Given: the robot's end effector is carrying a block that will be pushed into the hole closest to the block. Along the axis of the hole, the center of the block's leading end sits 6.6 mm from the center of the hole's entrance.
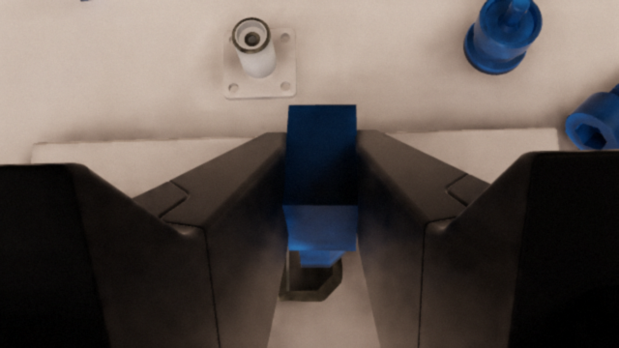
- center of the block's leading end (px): [324, 228]
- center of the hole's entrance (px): [308, 246]
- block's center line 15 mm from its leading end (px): [322, 186]
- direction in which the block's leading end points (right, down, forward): [0.05, 0.57, 0.82]
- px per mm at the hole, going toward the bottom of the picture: 4.7
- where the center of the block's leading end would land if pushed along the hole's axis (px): [325, 232]
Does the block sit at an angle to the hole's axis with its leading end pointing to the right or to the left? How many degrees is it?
0°
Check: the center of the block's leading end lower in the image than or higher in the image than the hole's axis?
higher
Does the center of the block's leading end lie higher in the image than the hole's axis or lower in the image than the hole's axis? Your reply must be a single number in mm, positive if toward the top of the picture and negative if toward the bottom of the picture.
+3.0
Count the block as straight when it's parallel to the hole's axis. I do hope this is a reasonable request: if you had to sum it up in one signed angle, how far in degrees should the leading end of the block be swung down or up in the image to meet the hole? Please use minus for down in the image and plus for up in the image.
+22°
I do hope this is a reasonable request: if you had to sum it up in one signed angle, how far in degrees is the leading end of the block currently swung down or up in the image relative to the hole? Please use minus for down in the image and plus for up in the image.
-22°
